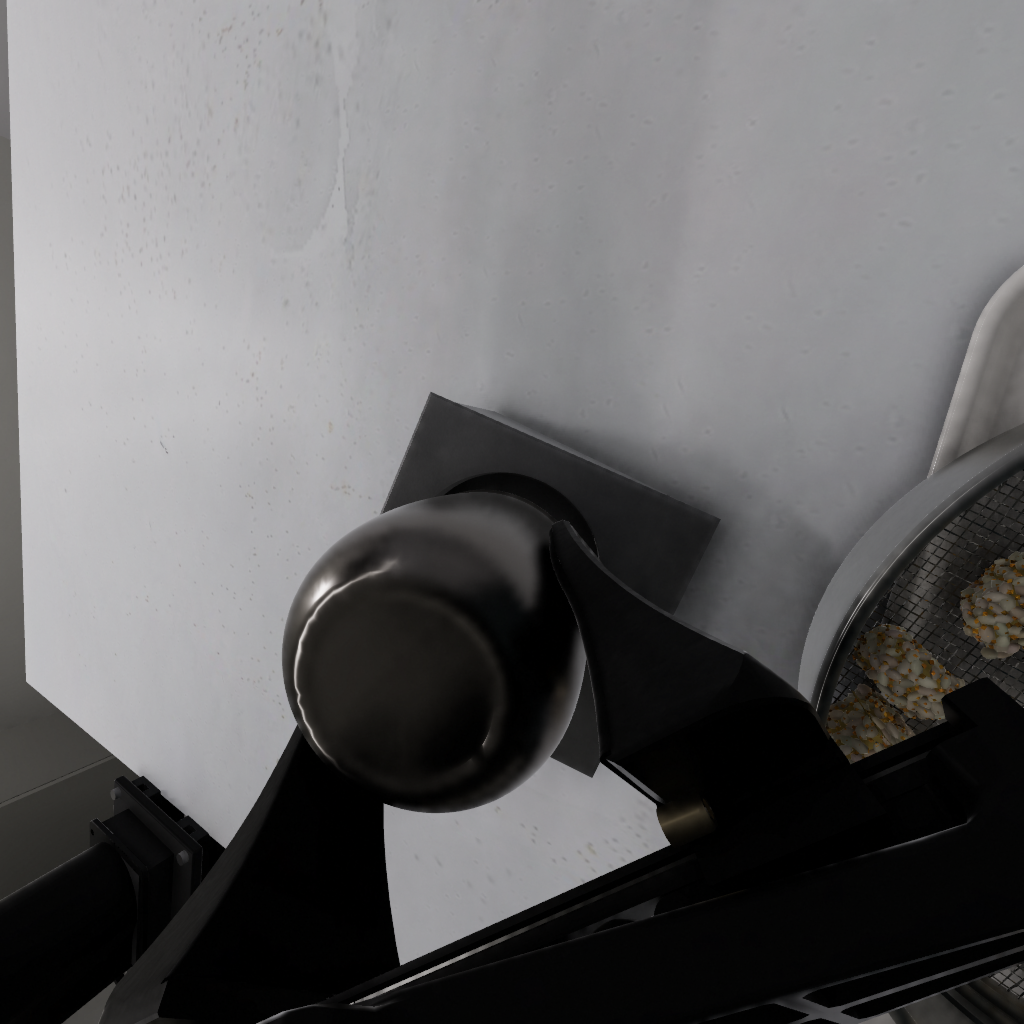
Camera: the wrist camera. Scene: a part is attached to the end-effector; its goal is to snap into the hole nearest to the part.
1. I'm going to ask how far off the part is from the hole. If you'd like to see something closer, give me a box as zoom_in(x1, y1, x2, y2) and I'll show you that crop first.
zoom_in(340, 410, 710, 780)
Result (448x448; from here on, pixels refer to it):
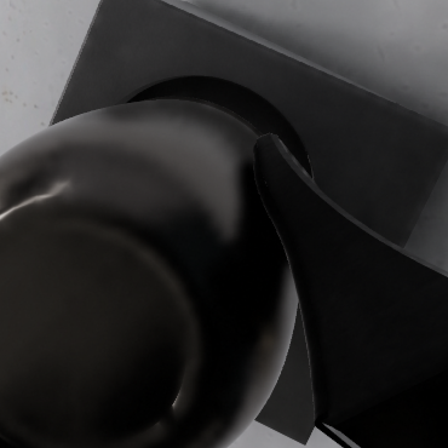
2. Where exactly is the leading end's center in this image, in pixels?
(178, 213)
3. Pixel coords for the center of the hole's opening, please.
(192, 196)
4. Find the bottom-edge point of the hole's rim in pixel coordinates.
(193, 315)
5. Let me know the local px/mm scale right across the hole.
3.2
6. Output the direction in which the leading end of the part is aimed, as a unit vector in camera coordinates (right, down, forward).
[0.19, -0.15, 0.97]
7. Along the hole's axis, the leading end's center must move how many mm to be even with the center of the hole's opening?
Unclear from nearly end-on: probably 0 to 13 mm. A look from the side would help.
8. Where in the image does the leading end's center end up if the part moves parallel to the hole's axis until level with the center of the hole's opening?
(181, 209)
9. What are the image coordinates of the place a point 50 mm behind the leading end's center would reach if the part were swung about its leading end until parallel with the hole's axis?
(137, 266)
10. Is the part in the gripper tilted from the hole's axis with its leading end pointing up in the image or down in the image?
Up
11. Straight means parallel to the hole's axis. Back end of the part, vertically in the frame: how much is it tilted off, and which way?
5°, down
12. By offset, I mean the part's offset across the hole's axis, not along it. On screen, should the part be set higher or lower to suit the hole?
higher
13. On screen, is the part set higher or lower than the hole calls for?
lower
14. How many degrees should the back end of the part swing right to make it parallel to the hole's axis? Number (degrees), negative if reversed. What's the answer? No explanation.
4
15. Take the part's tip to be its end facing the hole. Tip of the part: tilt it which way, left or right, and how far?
4° to the left
